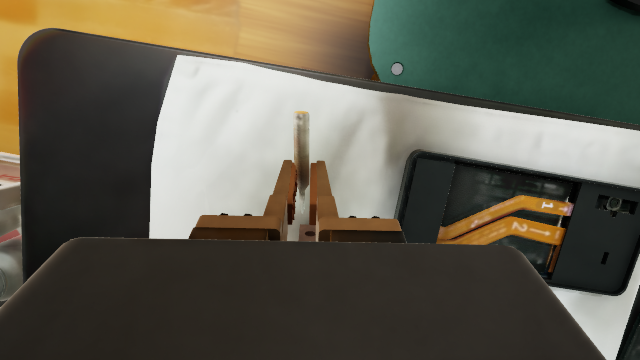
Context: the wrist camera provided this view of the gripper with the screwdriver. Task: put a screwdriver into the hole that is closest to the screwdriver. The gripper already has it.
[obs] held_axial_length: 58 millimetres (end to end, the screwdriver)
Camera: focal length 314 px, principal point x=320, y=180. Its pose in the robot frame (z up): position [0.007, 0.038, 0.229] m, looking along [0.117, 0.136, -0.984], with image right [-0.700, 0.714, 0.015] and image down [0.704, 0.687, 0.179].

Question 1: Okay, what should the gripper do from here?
Tilt the screwdriver's back end 4.6° to the near side, pivoting on its leading end. Shift the screwdriver 4.7 mm right and 18.5 mm to the far side. Then slide it straight in.
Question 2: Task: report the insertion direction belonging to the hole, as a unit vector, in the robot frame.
[0.65, 0.63, -0.42]
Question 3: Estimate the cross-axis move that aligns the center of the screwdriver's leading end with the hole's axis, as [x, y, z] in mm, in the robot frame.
[-8.5, -2.4, -16.9]
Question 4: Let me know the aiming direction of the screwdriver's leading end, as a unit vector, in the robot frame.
[0.68, 0.65, -0.35]
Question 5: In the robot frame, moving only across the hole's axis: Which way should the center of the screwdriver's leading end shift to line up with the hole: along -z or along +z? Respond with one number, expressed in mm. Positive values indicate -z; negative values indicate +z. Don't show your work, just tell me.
16.9
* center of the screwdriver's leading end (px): x=302, y=213
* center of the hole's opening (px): x=310, y=233
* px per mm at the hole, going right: 1.5
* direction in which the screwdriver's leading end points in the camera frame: [-0.02, 0.86, 0.51]
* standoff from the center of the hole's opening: 34.2 mm
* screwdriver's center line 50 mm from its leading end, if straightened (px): x=300, y=131
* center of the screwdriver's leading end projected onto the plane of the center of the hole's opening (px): x=303, y=255
